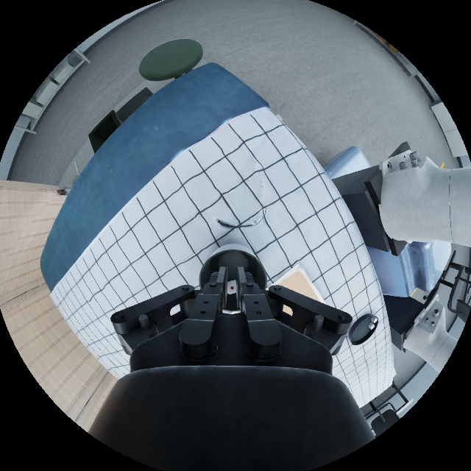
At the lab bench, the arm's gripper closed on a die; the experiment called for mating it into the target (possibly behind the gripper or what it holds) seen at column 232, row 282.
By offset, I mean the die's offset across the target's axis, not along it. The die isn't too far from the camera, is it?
No, it isn't.
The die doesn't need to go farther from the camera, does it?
Yes, it does.
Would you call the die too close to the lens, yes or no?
Yes
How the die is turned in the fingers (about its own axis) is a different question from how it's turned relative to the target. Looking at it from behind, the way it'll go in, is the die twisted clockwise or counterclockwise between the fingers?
counterclockwise
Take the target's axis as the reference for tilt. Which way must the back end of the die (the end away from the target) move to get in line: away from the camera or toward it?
Away from the camera
